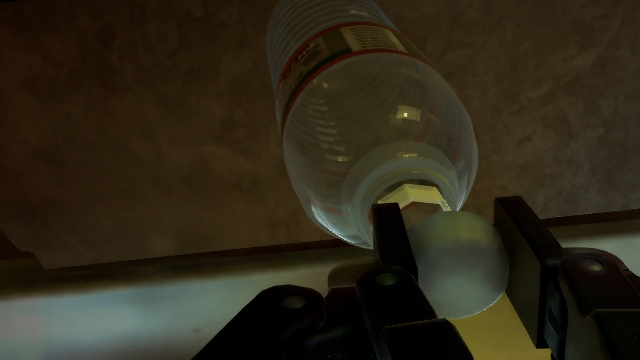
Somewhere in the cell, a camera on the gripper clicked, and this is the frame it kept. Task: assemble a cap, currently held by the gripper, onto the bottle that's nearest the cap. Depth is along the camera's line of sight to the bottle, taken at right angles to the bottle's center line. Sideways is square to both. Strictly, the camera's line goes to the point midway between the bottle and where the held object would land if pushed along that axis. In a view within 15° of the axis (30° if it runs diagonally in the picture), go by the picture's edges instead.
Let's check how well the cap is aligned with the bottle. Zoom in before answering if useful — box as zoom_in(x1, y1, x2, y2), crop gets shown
zoom_in(320, 130, 540, 350)
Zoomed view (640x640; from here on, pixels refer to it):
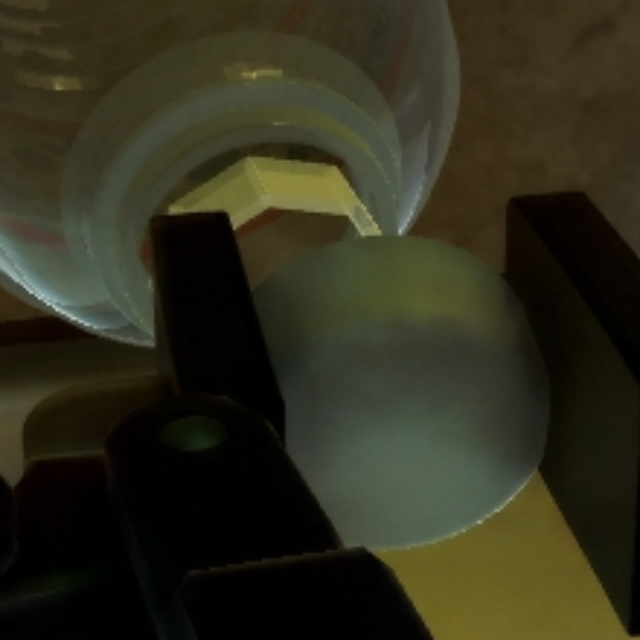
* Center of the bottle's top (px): (283, 295)
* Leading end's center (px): (372, 362)
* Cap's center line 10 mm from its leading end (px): (392, 434)
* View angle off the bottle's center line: 37 deg
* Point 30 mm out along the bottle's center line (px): (380, 498)
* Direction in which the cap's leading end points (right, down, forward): [-0.01, -0.52, 0.85]
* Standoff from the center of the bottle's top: 1.0 cm
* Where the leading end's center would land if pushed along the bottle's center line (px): (338, 298)
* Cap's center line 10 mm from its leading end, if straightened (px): (407, 429)
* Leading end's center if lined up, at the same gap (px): (313, 359)
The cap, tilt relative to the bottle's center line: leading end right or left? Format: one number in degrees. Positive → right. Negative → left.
7
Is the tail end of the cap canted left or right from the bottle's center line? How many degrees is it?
Left, 7 deg
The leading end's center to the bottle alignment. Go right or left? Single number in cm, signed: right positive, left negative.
-0.5
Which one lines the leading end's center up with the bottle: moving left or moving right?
Left
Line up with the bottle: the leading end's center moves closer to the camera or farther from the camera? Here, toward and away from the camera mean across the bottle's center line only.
Closer
